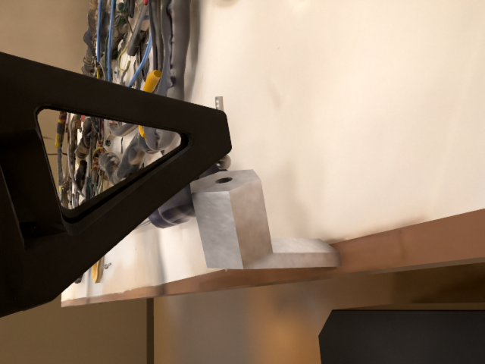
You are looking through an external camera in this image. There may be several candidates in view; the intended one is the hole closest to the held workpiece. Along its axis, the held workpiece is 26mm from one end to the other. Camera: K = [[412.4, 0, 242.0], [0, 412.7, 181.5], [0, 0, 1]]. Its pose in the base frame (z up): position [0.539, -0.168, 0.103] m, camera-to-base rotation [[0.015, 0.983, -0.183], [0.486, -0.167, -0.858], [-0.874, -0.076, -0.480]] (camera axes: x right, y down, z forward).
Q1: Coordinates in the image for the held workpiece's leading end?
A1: (223, 168)

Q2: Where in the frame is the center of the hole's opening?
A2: (223, 180)

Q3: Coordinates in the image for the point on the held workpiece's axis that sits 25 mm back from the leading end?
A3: (219, 99)

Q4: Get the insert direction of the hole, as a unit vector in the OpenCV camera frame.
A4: [0.17, 0.94, 0.28]

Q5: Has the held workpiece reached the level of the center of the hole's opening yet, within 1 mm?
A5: no

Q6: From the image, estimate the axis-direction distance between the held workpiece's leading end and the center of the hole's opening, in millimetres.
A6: 4.3 mm

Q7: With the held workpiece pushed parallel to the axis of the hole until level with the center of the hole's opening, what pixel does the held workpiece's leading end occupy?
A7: (225, 179)

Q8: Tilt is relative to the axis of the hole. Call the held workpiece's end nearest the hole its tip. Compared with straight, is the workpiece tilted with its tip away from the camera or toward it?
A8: It's tilted with its tip toward the camera.

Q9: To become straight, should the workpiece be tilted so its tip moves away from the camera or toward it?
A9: It should be tilted so its tip moves away from the camera.

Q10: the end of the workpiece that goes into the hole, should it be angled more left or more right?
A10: right

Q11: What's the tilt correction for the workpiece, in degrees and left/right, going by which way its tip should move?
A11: 7° right

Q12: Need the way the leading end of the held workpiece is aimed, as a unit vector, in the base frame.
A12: [0.95, -0.25, -0.18]

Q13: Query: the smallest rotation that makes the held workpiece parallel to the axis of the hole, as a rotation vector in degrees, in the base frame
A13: [2, 10, -5]
